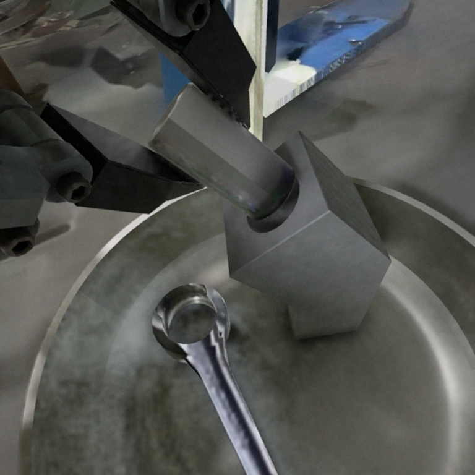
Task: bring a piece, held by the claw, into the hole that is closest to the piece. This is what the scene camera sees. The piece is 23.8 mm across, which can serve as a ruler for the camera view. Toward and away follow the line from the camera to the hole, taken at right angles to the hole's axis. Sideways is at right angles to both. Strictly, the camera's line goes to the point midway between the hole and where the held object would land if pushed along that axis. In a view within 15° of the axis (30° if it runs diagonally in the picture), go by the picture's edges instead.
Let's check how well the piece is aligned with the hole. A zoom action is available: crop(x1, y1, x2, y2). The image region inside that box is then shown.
crop(100, 70, 330, 300)
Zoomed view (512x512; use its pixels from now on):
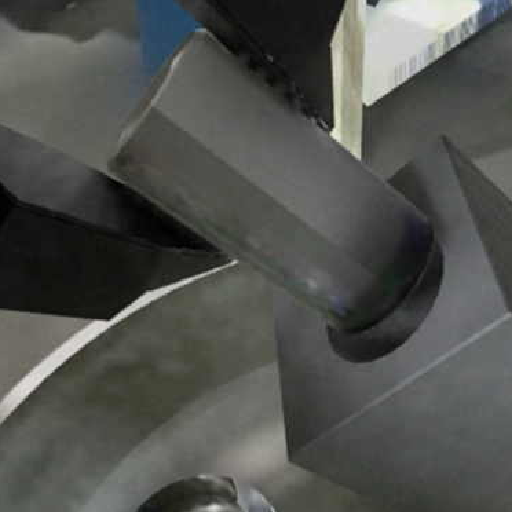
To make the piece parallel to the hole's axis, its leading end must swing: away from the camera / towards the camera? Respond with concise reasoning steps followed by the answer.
Leading end at [384, 277]
30 mm back along its center line: [243, 169]
If it were straight, that would be at [251, 178]
The difference has a component of 14.5 px away from the camera
At about 2.81 px/mm, that's 14.5 / 2.81 = 5.2 mm
Its tail end leans asin(5.2 / 30) = 10° that way, so its leading end points towards the camera
=> away
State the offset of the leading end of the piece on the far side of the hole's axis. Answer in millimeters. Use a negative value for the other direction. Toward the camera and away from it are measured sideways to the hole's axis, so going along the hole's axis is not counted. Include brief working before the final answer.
Leading end at [384, 277], hole at [381, 294]
Gap along the axis ≈ 2.5 mm
Pushed straight in, it lands at [393, 284]
Its miss has a component of 4.2 px towards the camera
Scale that way ≈ 3.56 px/mm
Offset = 4.2 / 3.56 = 1.2 mm
=> -1.2
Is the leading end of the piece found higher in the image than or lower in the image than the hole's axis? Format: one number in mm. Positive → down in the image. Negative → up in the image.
-2.6
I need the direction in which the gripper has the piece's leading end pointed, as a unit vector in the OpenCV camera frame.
[0.75, 0.49, 0.44]
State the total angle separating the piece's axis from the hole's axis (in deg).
10°
